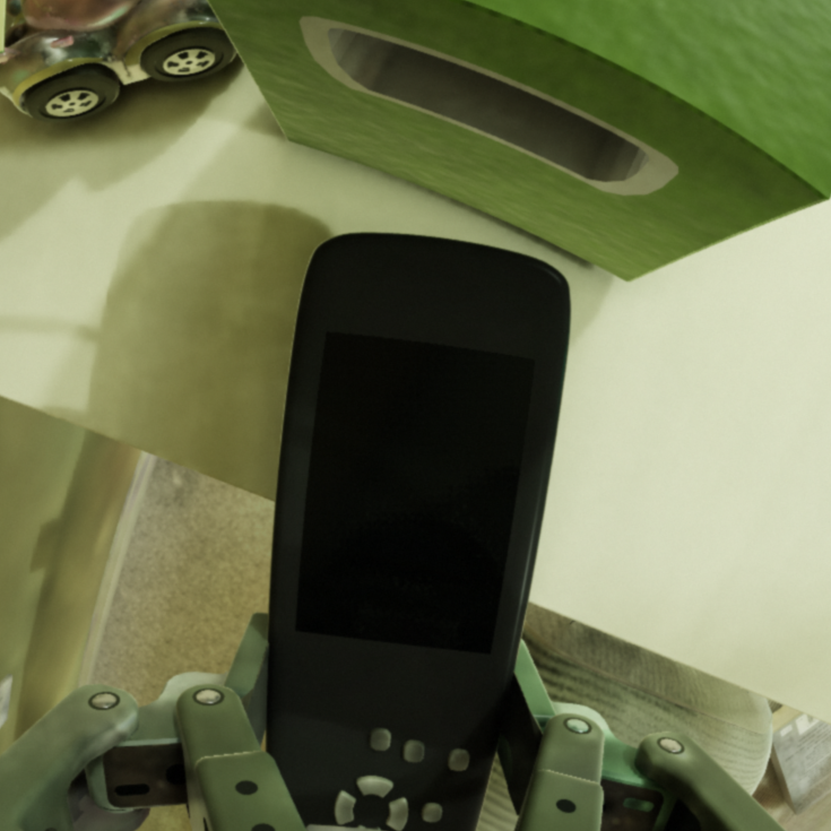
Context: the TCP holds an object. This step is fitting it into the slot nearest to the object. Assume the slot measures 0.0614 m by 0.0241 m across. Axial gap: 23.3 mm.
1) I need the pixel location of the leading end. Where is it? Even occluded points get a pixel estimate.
[445, 240]

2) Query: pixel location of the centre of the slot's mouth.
[483, 105]

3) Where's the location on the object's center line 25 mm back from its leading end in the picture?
[429, 352]

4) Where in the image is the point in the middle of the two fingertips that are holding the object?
[384, 653]

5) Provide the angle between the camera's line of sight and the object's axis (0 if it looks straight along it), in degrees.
77

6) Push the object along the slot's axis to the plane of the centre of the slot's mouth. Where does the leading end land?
[488, 152]

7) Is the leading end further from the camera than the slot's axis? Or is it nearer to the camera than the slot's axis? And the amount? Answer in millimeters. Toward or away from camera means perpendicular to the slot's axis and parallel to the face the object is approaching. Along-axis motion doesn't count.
21.6 mm further

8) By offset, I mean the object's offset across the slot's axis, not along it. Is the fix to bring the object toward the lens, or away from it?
Toward the lens, 21.6 mm.

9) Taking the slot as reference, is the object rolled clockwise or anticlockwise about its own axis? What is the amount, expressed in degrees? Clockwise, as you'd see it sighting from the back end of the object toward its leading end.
0°

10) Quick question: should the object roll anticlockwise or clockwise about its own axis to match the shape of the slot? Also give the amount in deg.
0°

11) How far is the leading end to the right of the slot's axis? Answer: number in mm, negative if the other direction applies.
+5.2

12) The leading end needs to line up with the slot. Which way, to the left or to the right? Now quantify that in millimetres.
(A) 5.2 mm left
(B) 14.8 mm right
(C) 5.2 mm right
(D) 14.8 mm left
A

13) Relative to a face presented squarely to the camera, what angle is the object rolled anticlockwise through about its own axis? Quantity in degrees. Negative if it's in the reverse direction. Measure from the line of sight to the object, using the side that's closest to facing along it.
-1

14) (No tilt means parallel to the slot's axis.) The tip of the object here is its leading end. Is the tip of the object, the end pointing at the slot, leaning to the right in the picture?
No

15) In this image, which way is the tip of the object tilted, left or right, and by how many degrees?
Left, 16 degrees
